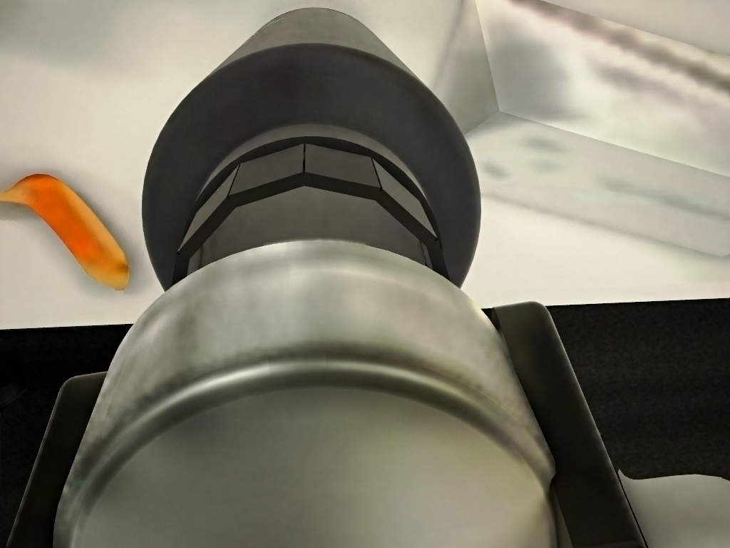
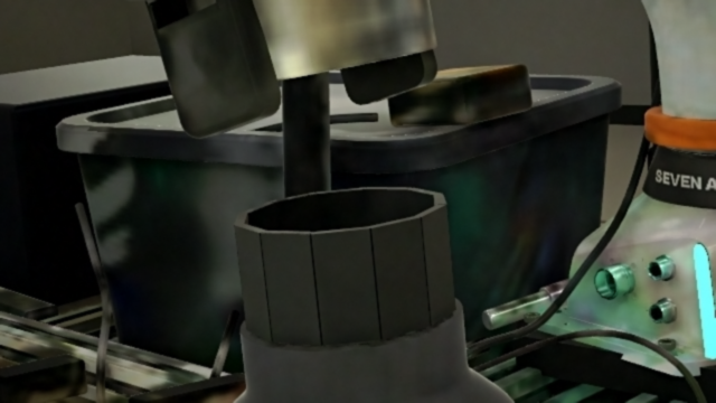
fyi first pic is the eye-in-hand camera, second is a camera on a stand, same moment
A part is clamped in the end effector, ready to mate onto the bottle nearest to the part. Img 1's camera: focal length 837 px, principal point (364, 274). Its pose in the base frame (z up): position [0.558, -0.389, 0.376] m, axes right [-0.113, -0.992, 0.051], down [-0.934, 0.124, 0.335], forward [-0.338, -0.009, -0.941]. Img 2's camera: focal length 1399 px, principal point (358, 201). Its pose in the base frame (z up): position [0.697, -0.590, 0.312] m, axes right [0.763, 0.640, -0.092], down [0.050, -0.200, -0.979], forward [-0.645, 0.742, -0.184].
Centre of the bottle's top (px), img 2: (340, 208)
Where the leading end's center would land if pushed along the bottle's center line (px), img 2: (329, 207)

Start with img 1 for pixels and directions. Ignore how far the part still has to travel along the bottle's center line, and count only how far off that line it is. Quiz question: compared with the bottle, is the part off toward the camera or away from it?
Away from it

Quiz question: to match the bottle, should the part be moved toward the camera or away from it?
Toward it
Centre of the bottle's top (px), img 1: (312, 316)

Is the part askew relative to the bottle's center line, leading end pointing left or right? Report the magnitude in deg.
2 deg left

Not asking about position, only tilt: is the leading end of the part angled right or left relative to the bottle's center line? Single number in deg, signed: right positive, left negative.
-2
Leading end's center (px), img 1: (314, 429)
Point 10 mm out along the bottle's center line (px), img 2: (335, 159)
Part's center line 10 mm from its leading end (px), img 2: (306, 21)
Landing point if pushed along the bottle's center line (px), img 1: (315, 334)

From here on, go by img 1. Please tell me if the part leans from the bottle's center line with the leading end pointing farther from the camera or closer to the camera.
Closer

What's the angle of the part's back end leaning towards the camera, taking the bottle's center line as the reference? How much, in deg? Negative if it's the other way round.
-6
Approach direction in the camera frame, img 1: [-0.05, -0.33, 0.94]
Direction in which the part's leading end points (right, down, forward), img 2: [0.19, 0.98, 0.12]
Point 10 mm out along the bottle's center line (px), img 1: (311, 343)
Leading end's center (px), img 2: (315, 70)
